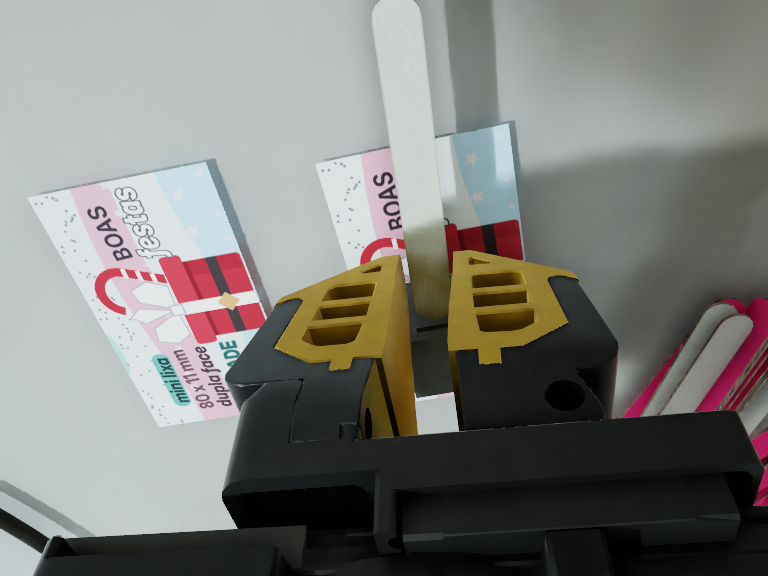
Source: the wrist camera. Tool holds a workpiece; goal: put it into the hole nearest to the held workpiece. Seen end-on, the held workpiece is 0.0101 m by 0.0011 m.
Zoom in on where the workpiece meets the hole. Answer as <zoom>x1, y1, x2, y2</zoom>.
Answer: <zoom>360, 210, 500, 350</zoom>
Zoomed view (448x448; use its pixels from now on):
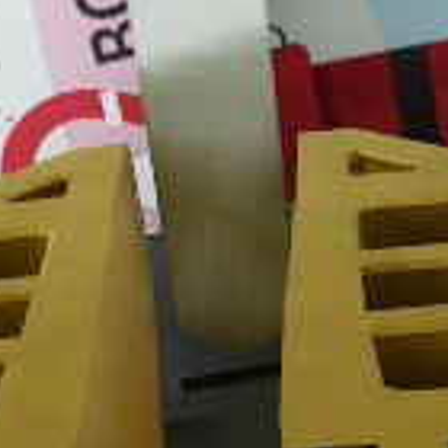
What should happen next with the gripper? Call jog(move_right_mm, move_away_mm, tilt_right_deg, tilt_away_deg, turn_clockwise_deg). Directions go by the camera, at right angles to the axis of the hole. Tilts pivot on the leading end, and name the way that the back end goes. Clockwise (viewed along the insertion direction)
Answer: jog(-0.1, -2.3, -4, -1, 0)
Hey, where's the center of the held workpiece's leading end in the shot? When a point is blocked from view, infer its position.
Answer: (240, 345)
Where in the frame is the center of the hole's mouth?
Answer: (245, 374)
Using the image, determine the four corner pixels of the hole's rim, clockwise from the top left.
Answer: (179, 379), (310, 355), (312, 370), (180, 393)
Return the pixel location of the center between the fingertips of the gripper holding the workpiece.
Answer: (226, 212)
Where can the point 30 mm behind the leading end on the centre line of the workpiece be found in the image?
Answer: (199, 28)
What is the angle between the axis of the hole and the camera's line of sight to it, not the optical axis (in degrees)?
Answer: 51 degrees
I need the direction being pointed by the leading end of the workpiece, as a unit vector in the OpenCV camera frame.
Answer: [0.14, 0.81, 0.57]
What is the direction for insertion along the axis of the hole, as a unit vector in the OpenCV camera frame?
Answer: [0.22, 0.79, 0.57]
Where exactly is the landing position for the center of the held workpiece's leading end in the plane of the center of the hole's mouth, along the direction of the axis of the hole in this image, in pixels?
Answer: (243, 356)
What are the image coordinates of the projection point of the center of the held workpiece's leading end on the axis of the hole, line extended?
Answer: (242, 362)
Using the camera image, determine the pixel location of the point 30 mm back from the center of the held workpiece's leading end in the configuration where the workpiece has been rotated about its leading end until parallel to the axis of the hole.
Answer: (170, 36)
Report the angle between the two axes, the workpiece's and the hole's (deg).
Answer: 4 degrees
